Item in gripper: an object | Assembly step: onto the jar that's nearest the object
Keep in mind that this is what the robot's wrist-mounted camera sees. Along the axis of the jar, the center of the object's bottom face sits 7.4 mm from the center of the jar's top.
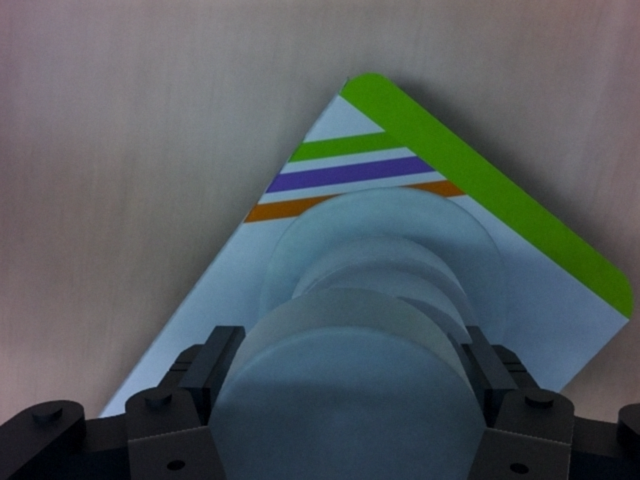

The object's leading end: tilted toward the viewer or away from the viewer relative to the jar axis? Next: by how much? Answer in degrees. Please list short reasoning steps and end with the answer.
Leading end at (346, 401)
20 mm back along its center line: (346, 453)
If it were straight, that would be at (346, 456)
The difference has a component of 3.8 px toward the viewer
At about 4.56 px/mm, that's 3.8 / 4.56 = 0.8 mm
Its back end leans asin(0.8 / 20) = 2° that way, so its leading end points away from the viewer
So: 2 deg away

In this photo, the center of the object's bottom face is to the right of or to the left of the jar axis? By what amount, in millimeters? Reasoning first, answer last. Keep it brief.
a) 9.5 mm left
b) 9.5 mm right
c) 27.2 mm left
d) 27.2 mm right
Leading end at (346, 401), jar at (386, 384)
Gap along the axis ≈ 7.4 mm
Pushed straight on, it lands at (345, 385)
Its miss has a component of 41.0 px to the left
Scale that way ≈ 4.3 px/mm
Offset = 41.0 / 4.3 = 9.5 mm
So: a

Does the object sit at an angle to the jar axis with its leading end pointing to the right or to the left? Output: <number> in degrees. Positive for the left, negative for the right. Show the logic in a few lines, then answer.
Leading end at (346, 401)
20 mm back along its center line: (346, 453)
If it were straight, that would be at (346, 456)
The difference has a component of 0.5 px to the left
At about 5.25 px/mm, that's 0.5 / 5.25 = 0.1 mm
Its back end leans asin(0.1 / 20) = 0° that way
So: 0
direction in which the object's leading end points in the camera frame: [0.04, -0.23, 0.97]
